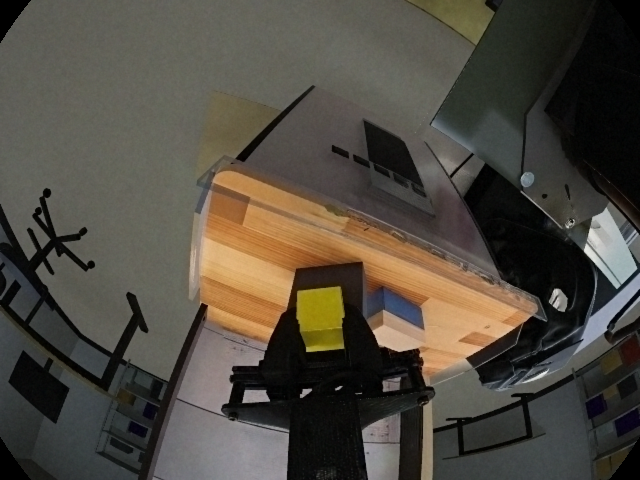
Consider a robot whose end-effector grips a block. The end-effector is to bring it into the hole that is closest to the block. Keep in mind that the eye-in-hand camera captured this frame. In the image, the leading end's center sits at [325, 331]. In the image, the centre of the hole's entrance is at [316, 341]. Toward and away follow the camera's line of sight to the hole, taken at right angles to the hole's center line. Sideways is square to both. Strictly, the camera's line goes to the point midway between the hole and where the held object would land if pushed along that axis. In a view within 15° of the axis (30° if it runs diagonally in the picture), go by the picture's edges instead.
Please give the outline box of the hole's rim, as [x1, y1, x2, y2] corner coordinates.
[293, 322, 337, 361]
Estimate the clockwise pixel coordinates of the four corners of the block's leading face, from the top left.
[304, 314], [343, 310], [348, 348], [304, 352]
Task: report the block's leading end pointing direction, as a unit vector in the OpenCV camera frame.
[0.12, 0.74, 0.66]
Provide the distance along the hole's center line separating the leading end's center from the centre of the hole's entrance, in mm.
6.0
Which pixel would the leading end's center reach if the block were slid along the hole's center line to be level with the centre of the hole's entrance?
[327, 335]
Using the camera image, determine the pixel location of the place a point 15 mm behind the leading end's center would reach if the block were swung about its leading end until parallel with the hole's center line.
[319, 319]
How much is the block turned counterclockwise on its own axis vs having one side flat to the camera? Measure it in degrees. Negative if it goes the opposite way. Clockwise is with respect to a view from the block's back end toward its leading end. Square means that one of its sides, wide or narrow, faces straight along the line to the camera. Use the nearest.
-8
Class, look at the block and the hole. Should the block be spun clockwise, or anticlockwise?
clockwise
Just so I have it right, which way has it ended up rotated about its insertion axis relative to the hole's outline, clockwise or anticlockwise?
Anticlockwise
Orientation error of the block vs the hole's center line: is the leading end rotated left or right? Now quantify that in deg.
7° left
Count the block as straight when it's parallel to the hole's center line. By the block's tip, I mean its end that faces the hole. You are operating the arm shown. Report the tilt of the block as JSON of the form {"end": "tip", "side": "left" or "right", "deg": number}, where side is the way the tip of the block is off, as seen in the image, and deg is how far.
{"end": "tip", "side": "left", "deg": 7}
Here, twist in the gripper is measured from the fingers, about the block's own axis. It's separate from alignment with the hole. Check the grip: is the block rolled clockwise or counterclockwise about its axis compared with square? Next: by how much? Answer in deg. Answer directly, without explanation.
1° clockwise
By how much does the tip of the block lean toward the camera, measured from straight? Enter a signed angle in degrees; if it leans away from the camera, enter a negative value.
-5°
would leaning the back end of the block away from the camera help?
yes
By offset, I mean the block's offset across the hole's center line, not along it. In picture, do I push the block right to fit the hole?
No
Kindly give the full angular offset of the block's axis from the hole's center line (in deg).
8
